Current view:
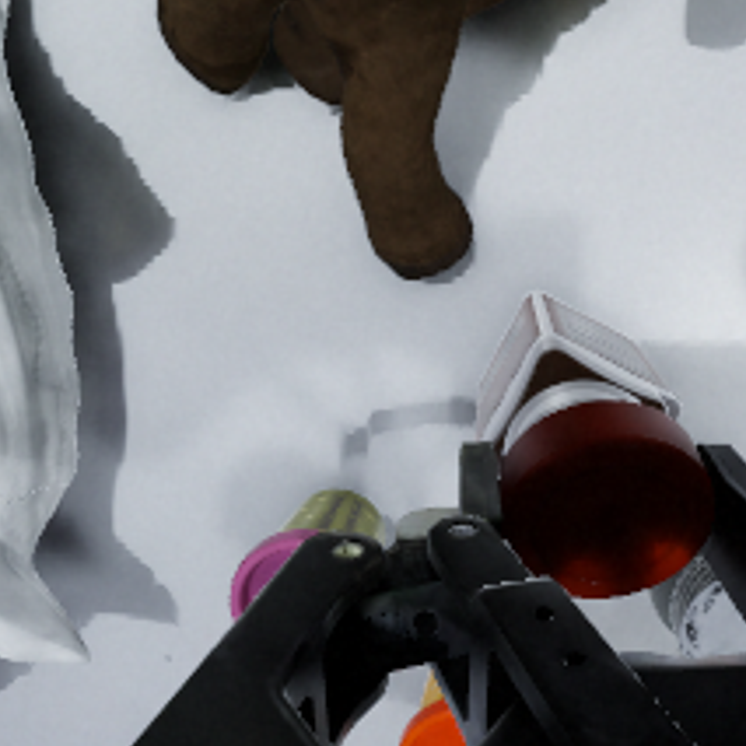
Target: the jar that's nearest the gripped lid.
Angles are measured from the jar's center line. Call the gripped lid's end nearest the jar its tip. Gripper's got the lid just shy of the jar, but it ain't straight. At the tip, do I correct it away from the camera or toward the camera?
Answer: Away

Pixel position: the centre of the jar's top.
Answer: (587, 479)

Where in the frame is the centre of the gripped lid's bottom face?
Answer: (596, 484)

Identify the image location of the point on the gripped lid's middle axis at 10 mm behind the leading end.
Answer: (604, 515)

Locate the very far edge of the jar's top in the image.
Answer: (609, 551)

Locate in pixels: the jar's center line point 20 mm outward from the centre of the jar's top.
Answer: (598, 517)

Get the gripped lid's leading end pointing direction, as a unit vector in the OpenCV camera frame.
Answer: [-0.02, -0.59, 0.81]

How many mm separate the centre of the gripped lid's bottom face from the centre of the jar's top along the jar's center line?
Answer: 7.7 mm

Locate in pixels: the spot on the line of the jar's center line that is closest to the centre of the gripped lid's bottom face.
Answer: (591, 493)

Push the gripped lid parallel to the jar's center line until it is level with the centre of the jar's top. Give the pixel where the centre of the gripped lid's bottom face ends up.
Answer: (592, 471)

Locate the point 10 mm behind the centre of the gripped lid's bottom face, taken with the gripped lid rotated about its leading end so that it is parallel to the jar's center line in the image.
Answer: (602, 503)

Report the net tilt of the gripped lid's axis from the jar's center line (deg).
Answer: 16.3 degrees
